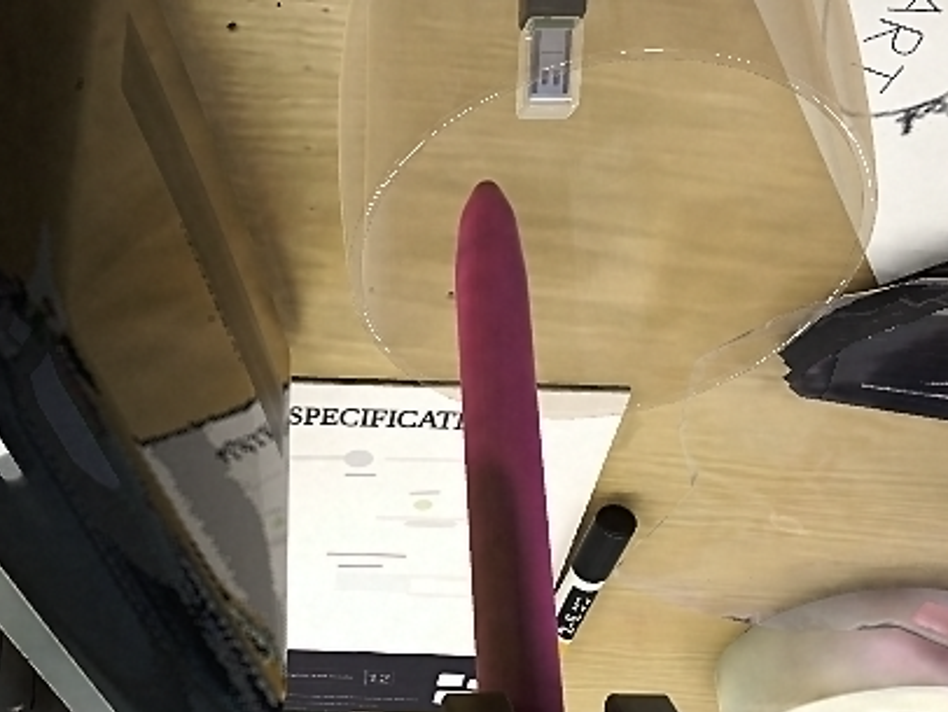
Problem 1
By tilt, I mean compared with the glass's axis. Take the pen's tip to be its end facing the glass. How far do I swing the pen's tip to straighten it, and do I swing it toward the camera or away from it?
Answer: 2°, away from the camera

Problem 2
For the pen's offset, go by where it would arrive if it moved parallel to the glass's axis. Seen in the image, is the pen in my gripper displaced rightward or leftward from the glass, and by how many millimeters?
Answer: Leftward, 16 mm

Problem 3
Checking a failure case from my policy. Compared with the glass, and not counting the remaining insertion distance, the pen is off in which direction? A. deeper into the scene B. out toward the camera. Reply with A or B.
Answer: B
